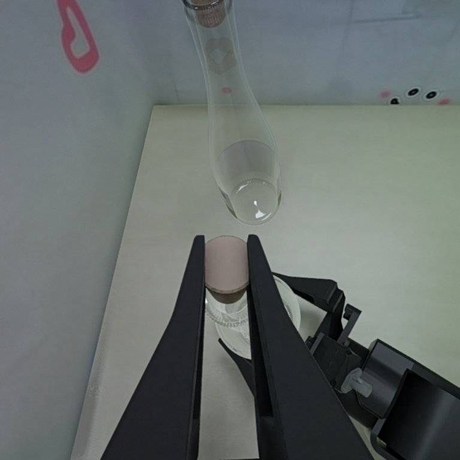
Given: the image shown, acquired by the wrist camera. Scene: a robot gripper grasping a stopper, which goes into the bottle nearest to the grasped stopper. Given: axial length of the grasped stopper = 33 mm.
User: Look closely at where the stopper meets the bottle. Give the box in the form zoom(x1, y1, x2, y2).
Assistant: zoom(170, 230, 280, 340)
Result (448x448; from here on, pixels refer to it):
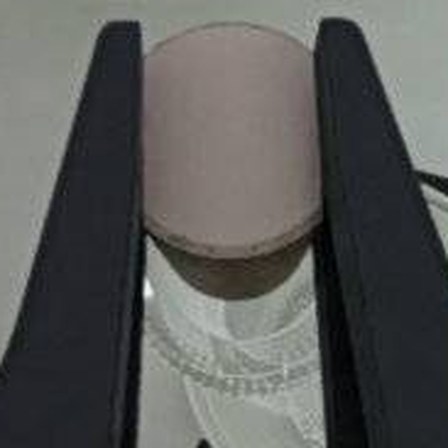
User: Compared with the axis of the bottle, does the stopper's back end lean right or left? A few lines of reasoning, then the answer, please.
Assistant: Leading end at [235, 229]
30 mm back along its center line: [230, 144]
If it were straight, that would be at [181, 181]
The difference has a component of 47.2 px right
At about 10.64 px/mm, that's 47.2 / 10.64 = 4.4 mm
Its back end leans asin(4.4 / 30) = 8° that way, so its leading end points left
So: right
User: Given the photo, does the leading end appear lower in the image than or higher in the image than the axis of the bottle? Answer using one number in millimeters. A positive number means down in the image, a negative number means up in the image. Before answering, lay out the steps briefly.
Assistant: Leading end at [235, 229], bottle at [238, 248]
Gap along the axis ≈ 2.2 mm
Pushed straight in, it lands at [238, 231]
Its miss has a component of 16.7 px up in the image
Scale that way ≈ 8.77 px/mm
Offset = 16.7 / 8.77 = 1.9 mm
So: -1.9
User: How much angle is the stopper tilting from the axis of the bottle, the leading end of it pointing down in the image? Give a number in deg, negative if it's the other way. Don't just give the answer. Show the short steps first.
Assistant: Leading end at [235, 229]
30 mm back along its center line: [230, 144]
If it were straight, that would be at [181, 181]
The difference has a component of 36.8 px up in the image
At about 10.63 px/mm, that's 36.8 / 10.63 = 3.5 mm
Its back end leans asin(3.5 / 30) = 7° that way, so its leading end points down in the image
So: 7
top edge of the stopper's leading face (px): [235, 157]
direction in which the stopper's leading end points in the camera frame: [0.01, 0.42, 0.91]
